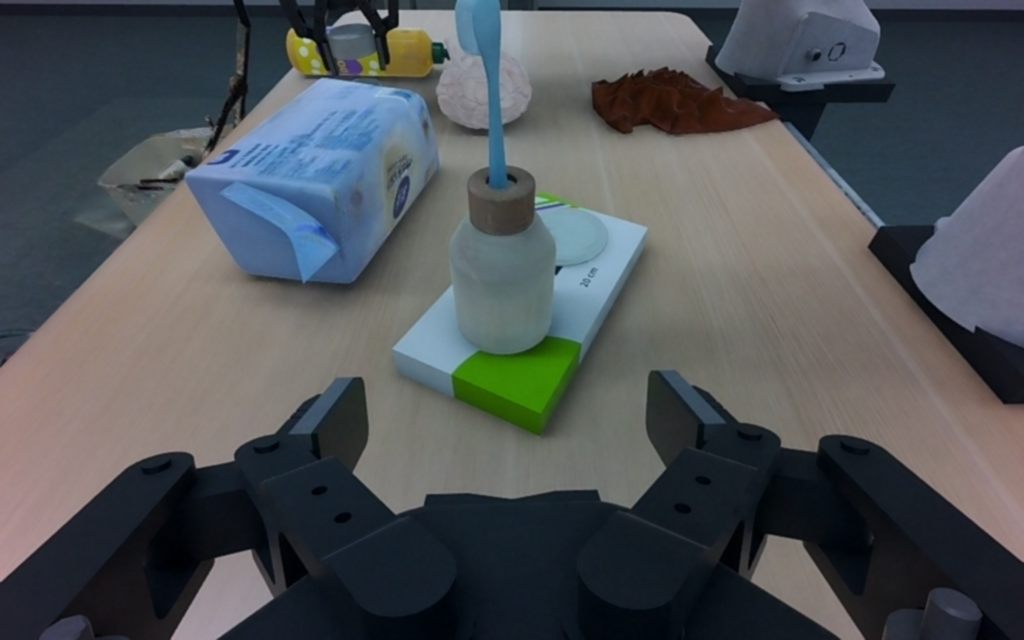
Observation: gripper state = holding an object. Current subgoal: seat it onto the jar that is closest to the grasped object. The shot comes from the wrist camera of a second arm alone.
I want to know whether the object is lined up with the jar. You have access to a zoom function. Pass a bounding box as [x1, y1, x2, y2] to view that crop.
[300, 0, 400, 100]
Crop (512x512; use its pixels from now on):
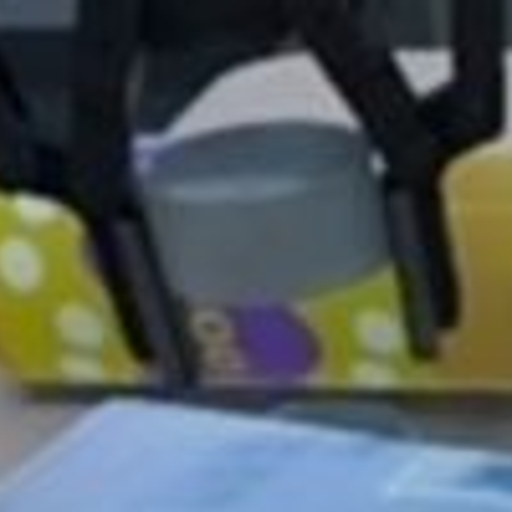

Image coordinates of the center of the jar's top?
[324, 431]

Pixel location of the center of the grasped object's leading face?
[282, 265]

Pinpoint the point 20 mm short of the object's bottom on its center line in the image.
[257, 170]

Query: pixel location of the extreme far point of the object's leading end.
[274, 228]

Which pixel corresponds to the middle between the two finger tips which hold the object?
[303, 350]

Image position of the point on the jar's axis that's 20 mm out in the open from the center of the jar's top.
[305, 343]

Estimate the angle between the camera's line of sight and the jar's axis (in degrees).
71 degrees

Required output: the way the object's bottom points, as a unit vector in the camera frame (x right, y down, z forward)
[0.05, 0.68, 0.74]

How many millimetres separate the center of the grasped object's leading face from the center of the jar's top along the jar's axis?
36 mm

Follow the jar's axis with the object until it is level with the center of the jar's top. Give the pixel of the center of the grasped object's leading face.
[315, 424]

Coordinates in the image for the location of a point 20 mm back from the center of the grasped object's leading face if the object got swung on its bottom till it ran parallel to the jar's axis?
[262, 169]

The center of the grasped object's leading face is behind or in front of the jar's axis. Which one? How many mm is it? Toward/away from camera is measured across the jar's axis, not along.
Hard to tell from this view: probably between 7 mm in front and 8 mm behind. A closer look or another angle would help.

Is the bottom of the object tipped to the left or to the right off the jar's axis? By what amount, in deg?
right, 3 degrees
